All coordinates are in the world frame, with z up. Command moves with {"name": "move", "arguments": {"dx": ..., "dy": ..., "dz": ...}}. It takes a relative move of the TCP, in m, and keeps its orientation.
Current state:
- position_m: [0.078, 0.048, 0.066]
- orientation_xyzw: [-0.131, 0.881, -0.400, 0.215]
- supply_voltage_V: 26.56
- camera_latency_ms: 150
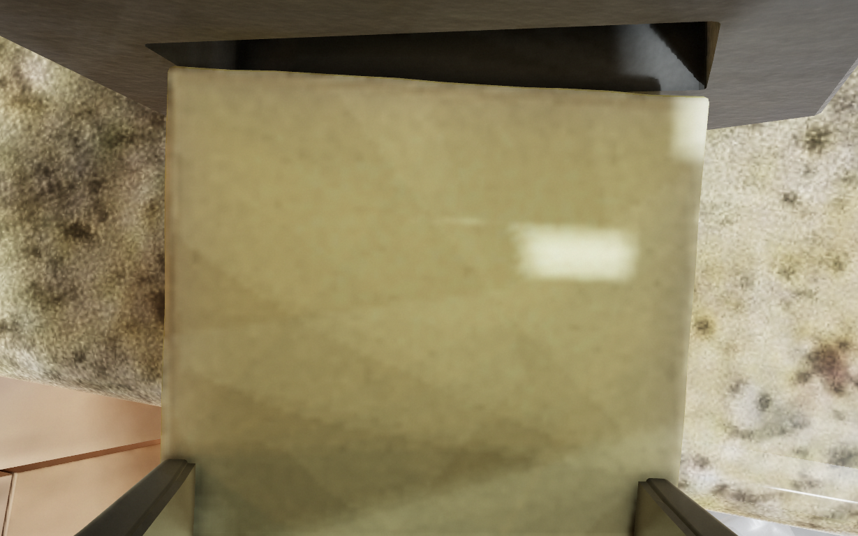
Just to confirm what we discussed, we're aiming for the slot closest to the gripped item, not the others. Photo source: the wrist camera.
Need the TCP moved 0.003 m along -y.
{"name": "move", "arguments": {"dx": 0.000, "dy": -0.003, "dz": 0.000}}
